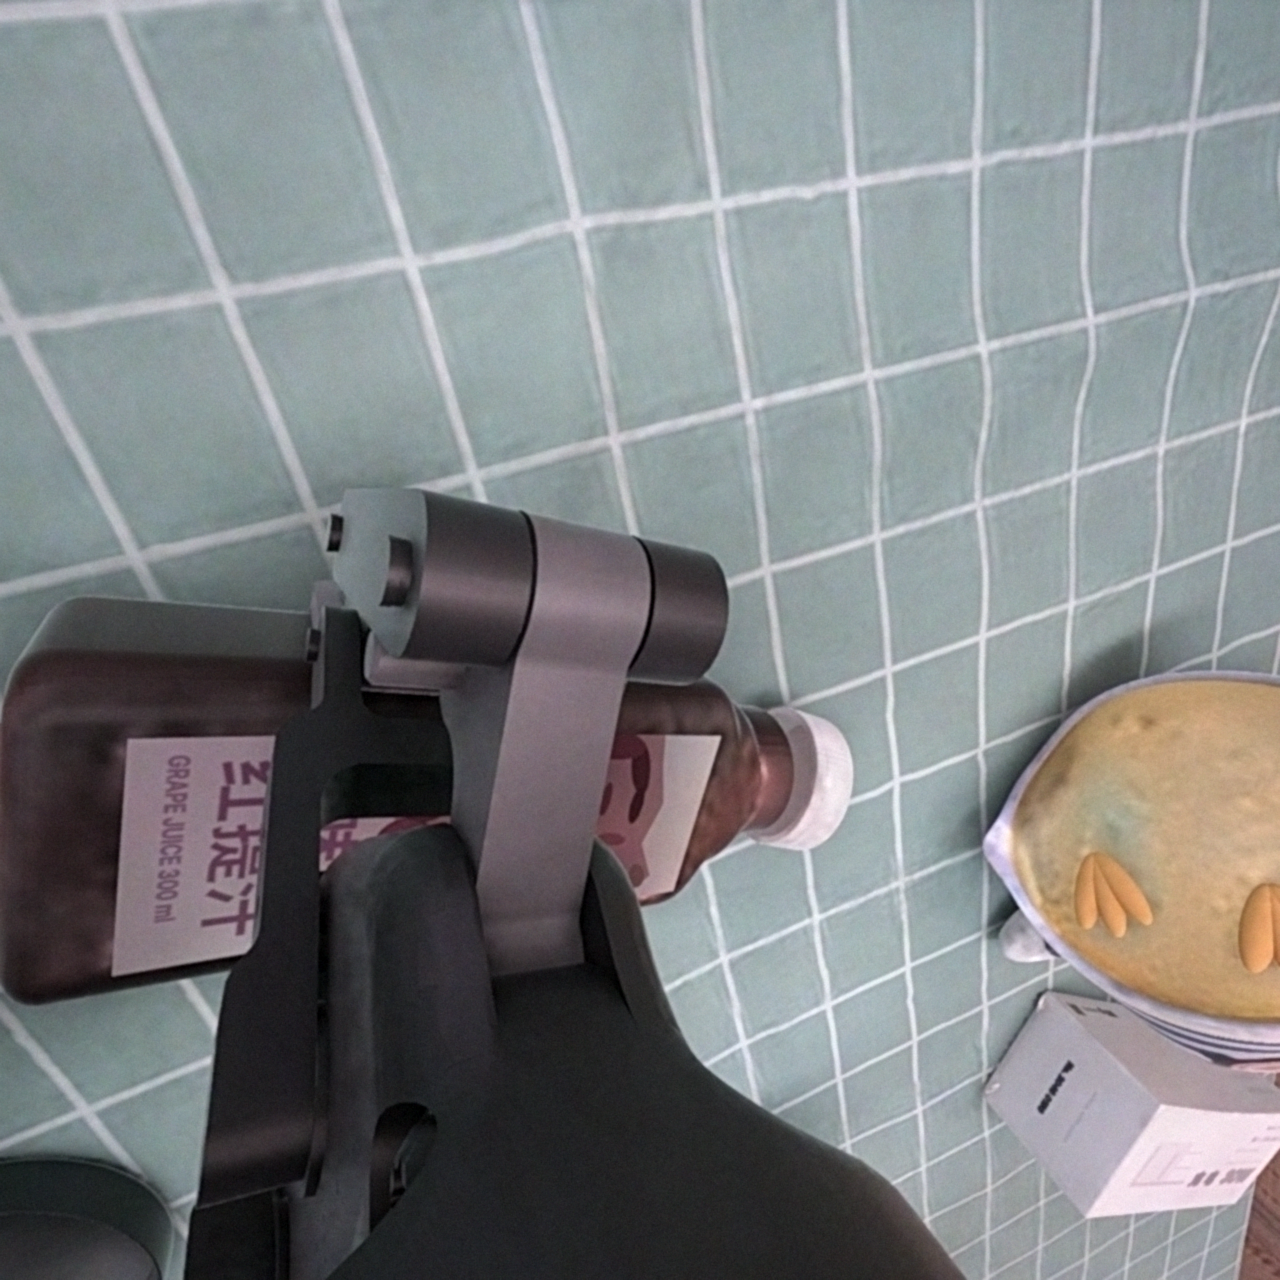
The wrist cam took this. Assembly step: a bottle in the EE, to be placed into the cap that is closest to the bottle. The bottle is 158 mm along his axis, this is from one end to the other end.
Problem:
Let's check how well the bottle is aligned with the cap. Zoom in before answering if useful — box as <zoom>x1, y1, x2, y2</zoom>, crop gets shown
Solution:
<zoom>600, 630, 910, 940</zoom>
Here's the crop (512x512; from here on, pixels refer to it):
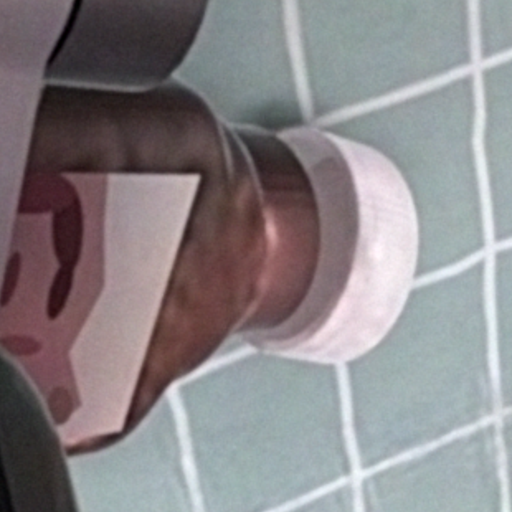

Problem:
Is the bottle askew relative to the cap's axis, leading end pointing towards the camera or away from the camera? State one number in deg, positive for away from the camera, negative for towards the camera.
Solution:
10

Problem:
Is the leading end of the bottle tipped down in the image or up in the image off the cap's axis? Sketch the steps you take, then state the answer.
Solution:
Leading end at (245, 227)
30 mm back along its center line: (109, 232)
If it were straight, that would be at (99, 189)
The difference has a component of 38.3 px down in the image
At about 6.16 px/mm, that's 38.3 / 6.16 = 6.2 mm
Its back end leans asin(6.2 / 30) = 12° that way, so its leading end points up in the image
Answer: Up

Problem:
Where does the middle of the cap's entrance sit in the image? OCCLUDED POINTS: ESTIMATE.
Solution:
(282, 237)

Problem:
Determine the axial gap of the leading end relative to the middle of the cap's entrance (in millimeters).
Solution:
8.3 mm

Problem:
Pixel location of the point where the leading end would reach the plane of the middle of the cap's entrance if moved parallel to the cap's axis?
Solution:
(282, 237)
